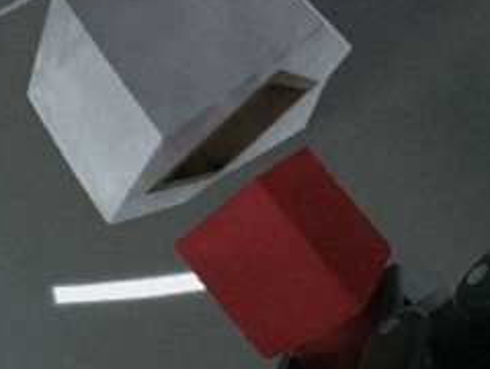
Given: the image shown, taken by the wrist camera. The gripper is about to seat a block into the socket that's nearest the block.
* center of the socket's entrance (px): (241, 133)
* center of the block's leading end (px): (241, 194)
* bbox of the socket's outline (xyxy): [160, 82, 307, 184]
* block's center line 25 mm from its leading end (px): (303, 269)
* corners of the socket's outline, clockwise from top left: (160, 184), (271, 82), (307, 89), (219, 170)
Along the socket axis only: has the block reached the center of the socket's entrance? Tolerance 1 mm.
no
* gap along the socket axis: 0.0121 m
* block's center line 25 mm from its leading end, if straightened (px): (304, 269)
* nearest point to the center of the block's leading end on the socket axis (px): (271, 169)
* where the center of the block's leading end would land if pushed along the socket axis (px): (213, 158)
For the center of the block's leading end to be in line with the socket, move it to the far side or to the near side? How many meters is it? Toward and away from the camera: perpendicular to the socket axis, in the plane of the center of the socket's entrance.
Can't tell exactly from this view: somewhere between 0.0070 m to the near side and 0.0050 m to the far side. I'd look again from closer, or from another side.
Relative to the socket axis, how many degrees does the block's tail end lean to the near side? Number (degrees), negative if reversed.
-3
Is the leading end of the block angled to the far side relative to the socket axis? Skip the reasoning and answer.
no
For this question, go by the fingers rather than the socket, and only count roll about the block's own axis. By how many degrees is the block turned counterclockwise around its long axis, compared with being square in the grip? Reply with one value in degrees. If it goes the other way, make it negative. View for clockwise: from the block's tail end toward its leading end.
12
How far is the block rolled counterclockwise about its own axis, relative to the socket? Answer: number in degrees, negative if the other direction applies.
12
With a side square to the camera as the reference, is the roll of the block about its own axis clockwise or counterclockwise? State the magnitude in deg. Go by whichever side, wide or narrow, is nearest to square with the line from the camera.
counterclockwise, 33 degrees
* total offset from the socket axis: 0.0100 m
